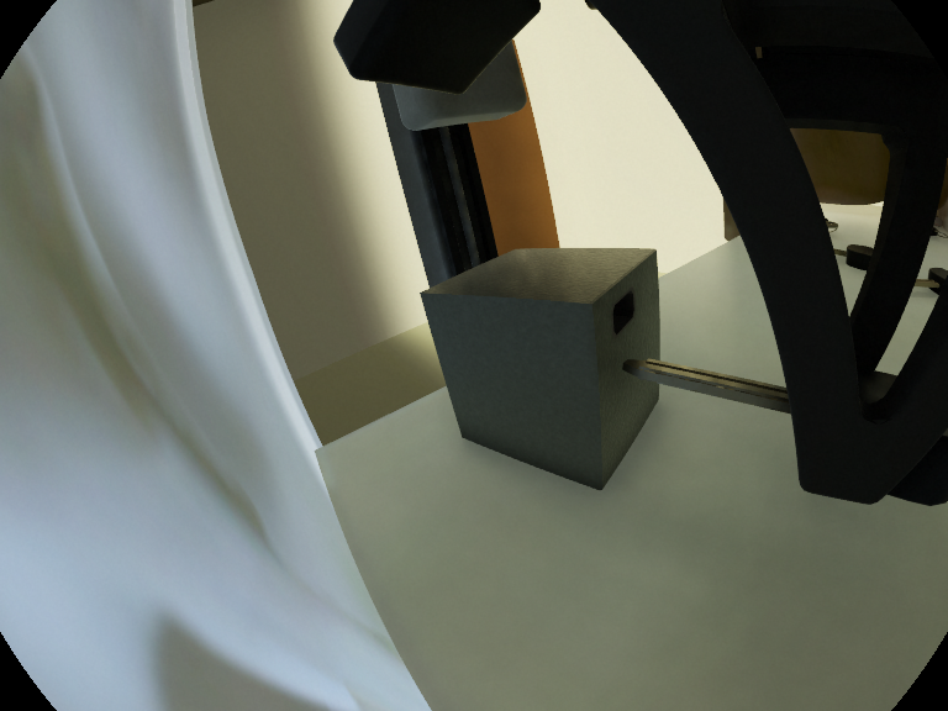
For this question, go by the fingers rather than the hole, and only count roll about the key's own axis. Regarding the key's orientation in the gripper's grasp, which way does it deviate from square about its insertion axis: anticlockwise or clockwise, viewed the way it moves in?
Clockwise

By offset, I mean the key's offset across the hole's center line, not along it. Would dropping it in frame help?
No

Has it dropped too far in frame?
Yes

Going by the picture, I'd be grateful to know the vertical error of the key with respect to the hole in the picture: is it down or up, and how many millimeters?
Down, 10.8 mm

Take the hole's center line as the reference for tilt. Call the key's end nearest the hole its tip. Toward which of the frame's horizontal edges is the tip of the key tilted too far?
Toward the top edge

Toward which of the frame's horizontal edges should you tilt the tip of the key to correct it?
Toward the bottom edge

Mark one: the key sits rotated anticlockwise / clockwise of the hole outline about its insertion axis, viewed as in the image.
clockwise
